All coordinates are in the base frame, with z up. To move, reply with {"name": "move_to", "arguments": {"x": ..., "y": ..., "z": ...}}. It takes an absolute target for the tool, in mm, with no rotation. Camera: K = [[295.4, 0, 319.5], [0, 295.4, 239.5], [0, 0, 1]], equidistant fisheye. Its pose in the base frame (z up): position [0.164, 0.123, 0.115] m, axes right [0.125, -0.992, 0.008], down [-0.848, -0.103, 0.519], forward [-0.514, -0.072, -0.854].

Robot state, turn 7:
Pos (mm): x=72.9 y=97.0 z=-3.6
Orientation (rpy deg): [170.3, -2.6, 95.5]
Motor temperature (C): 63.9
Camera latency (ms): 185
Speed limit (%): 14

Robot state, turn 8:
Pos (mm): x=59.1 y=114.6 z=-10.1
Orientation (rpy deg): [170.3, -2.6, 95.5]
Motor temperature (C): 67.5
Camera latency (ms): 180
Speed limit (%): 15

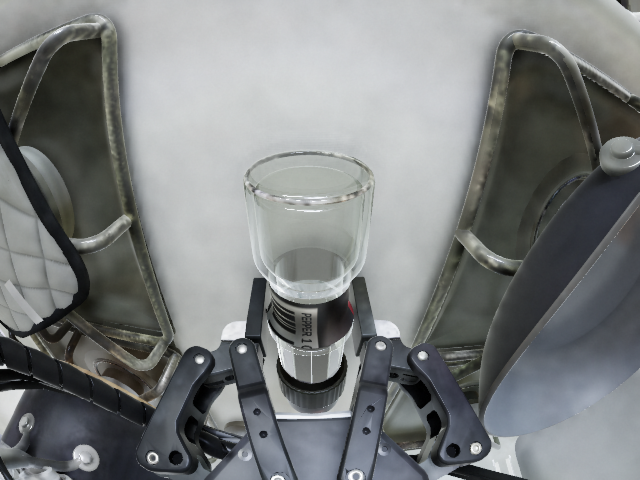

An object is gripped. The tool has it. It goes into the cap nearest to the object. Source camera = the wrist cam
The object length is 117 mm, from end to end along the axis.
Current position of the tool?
x=59.1 y=114.6 z=-10.1
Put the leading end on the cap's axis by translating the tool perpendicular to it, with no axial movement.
{"name": "move_to", "arguments": {"x": 59.1, "y": 114.1, "z": -7.8}}
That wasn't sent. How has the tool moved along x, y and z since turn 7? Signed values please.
x=-13.8 y=17.6 z=-6.5
